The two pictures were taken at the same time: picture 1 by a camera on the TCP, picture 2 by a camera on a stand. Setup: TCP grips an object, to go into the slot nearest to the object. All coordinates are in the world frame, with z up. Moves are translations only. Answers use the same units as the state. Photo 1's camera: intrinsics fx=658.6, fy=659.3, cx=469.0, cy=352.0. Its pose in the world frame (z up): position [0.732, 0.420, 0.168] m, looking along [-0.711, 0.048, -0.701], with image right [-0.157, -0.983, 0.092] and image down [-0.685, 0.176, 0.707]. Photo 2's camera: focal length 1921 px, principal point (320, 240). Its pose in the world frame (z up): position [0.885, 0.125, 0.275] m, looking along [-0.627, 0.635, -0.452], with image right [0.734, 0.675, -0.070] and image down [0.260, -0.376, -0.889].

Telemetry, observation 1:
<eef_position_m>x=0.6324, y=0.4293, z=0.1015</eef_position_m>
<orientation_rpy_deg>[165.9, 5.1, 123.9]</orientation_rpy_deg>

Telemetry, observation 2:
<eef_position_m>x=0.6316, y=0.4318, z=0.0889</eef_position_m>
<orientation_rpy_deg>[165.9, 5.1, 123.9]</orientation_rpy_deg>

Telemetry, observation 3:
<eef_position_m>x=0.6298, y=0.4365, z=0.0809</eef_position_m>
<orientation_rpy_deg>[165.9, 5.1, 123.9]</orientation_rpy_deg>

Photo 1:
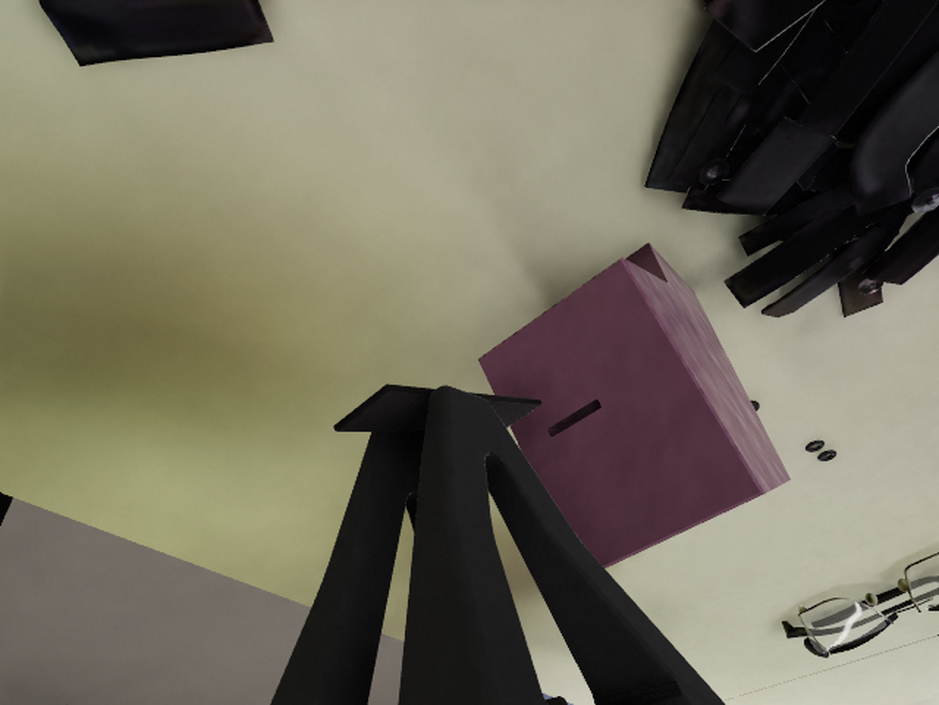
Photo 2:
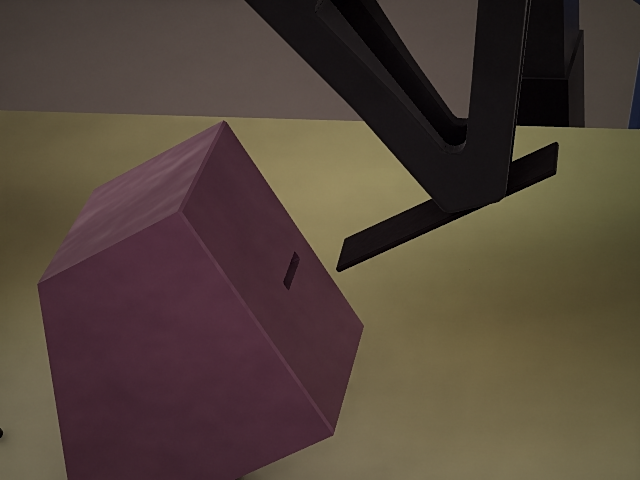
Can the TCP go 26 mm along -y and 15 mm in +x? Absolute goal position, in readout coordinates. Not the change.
x=0.6448, y=0.4105, z=0.0809
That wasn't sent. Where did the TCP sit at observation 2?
x=0.6316, y=0.4318, z=0.0889
